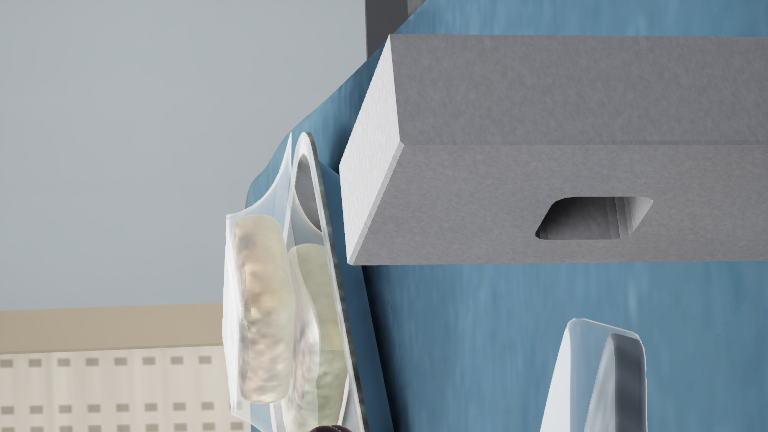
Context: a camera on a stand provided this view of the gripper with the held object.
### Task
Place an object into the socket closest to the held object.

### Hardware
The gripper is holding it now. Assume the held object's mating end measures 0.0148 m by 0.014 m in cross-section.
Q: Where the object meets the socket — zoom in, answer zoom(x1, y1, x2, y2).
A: zoom(440, 132, 740, 432)
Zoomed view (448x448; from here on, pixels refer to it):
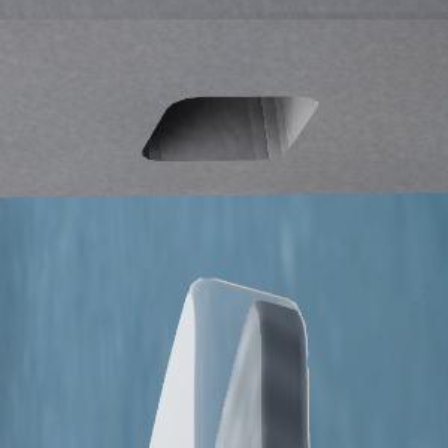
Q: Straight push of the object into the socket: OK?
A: No. Swing the object's rear end 13° right and 6° away from the camera, pivoting on its leading end. Twist it 6° counterclockwise, as seen from its rear end. Then slide it straight in.
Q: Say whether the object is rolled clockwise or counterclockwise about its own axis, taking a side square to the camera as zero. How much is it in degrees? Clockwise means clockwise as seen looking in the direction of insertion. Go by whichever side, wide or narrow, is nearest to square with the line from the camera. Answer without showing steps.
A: clockwise, 18°
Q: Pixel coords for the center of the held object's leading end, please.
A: (246, 286)
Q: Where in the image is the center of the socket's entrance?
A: (228, 129)
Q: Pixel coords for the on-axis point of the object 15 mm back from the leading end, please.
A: (231, 400)
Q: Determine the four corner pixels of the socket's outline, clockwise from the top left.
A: (173, 96), (324, 96), (281, 160), (135, 161)
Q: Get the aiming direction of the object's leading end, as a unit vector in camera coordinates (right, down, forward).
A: [0.16, -0.87, 0.46]
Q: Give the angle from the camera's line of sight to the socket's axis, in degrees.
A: 67°
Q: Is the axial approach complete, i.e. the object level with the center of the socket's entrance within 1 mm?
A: no
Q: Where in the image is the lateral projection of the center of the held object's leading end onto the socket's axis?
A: (249, 286)
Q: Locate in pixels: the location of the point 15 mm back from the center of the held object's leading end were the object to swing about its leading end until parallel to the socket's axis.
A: (261, 405)
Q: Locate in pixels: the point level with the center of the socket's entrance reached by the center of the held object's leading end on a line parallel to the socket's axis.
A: (226, 129)
